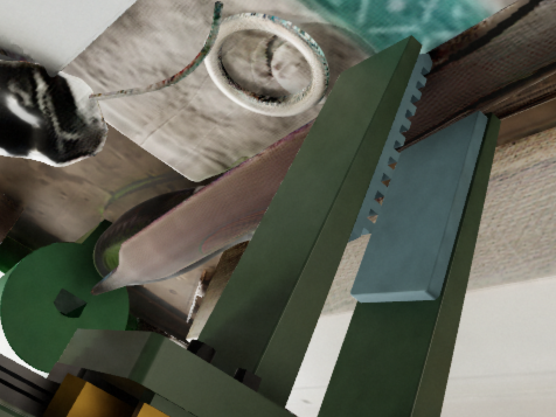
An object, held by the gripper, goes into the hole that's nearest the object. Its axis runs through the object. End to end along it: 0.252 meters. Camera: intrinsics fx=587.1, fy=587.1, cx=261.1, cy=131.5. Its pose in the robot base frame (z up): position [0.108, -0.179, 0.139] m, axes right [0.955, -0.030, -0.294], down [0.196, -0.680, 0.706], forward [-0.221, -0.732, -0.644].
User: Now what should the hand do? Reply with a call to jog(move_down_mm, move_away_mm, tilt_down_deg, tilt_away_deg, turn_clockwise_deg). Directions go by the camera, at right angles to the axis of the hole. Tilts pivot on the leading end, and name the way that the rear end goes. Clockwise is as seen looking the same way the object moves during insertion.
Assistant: jog(-0.2, -4.7, 0, -2, 0)
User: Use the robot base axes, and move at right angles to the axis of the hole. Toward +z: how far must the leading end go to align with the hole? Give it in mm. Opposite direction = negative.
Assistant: 3.9
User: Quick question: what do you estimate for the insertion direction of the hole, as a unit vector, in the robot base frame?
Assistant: [-0.63, -0.77, 0.00]
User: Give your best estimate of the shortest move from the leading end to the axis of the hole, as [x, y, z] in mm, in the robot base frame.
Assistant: [-2.1, 1.7, 3.9]
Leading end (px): (93, 292)
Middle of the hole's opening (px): (69, 305)
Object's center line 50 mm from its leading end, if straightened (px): (143, 264)
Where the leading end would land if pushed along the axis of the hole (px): (78, 300)
